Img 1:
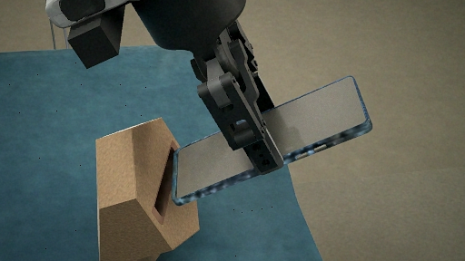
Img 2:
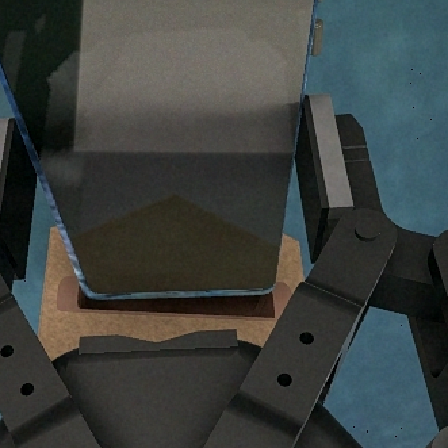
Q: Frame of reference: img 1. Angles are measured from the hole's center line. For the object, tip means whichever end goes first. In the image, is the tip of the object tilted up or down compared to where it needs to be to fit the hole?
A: down
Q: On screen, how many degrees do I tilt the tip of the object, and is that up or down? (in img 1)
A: 6°, up
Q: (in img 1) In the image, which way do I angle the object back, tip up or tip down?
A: Tip up
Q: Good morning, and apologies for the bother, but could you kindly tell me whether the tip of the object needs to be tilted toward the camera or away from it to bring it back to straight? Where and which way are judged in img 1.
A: Away
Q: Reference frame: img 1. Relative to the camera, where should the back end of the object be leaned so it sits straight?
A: Toward the camera
